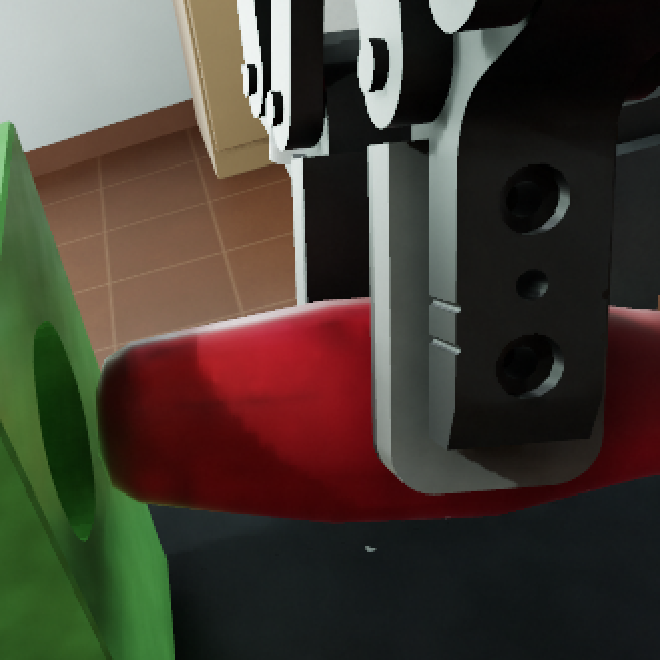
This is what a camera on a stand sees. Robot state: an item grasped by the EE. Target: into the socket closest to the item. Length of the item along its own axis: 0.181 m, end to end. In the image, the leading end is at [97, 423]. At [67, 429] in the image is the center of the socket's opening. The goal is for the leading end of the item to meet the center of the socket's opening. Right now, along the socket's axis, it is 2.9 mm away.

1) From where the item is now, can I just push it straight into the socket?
Not yet. Tilt the item's back end 7.7 degrees toward the top of the picture and 10.5 degrees toward the viewer, pivoting on its leading end. Move the item 6.1 mm toward the viewer. Then slide it straight in.
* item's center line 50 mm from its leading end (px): [487, 401]
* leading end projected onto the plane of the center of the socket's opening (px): [76, 427]
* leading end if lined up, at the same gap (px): [89, 425]
